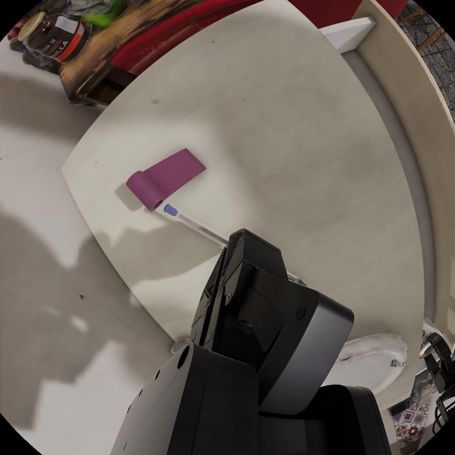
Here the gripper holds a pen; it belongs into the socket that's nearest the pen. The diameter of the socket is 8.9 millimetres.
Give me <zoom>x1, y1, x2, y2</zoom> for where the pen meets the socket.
<zoom>130, 170, 230, 270</zoom>
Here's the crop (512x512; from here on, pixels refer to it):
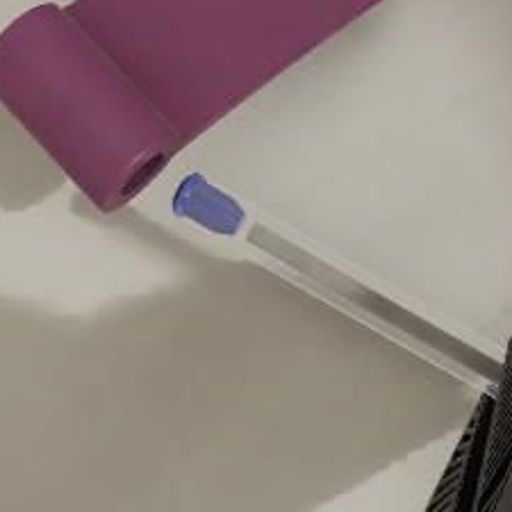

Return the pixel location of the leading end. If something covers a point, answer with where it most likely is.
[180, 190]

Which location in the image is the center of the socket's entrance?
[142, 174]

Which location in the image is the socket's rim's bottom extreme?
[121, 195]

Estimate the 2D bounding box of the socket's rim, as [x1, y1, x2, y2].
[120, 153, 163, 195]

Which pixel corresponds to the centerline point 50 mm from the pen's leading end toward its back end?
[457, 350]

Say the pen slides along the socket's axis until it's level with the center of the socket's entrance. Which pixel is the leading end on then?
[161, 169]

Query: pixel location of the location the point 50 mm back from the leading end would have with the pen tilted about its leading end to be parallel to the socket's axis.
[405, 417]

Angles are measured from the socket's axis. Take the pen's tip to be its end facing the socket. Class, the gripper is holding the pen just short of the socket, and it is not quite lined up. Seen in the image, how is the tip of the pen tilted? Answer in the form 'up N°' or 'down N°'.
down 15°

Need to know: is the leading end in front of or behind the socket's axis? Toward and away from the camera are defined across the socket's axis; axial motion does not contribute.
Behind

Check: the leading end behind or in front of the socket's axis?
Behind
